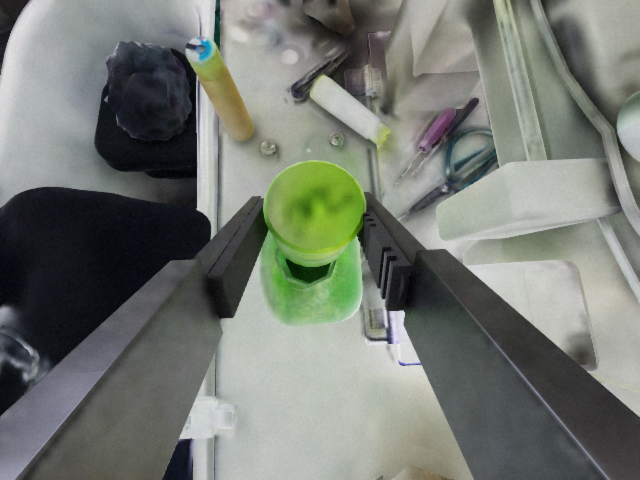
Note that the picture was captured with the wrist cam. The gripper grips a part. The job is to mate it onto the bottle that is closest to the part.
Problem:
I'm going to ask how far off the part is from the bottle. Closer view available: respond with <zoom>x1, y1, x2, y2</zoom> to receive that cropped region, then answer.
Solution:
<zoom>210, 170, 390, 350</zoom>
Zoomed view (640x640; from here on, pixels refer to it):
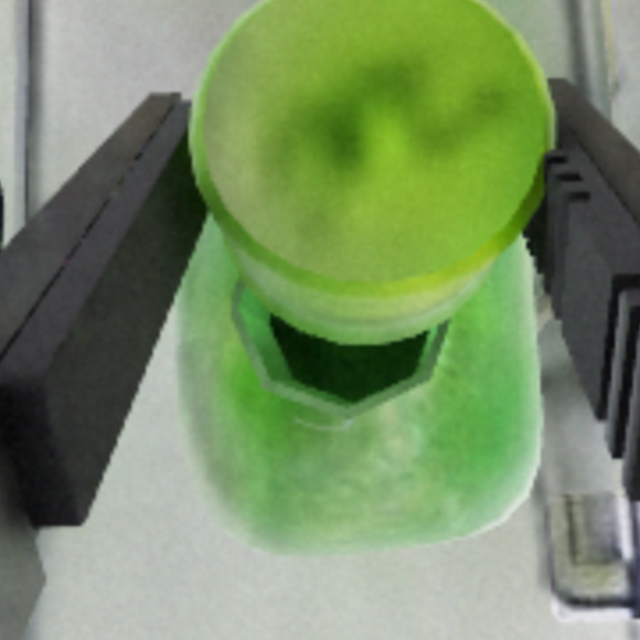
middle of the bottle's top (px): (343, 300)
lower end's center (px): (364, 203)
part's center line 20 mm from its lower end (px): (358, 150)
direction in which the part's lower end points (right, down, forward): [0.00, 0.23, 0.97]

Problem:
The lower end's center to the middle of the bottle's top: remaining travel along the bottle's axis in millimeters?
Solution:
Hard to tell from nearly end-on: roughly 2 to 14 mm. A side view would help.
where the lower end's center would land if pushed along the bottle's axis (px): (364, 210)
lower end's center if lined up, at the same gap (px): (341, 297)

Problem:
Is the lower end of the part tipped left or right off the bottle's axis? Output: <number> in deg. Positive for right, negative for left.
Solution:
1

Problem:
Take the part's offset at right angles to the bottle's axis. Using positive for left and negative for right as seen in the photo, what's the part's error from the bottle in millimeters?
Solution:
-2.8 mm

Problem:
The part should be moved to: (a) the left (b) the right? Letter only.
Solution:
a

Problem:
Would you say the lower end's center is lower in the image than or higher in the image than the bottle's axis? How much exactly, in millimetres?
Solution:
higher, 12.3 mm

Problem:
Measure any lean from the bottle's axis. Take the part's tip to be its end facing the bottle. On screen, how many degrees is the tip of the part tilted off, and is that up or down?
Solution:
4°, down

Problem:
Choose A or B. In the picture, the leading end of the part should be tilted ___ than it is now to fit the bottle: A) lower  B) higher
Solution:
B
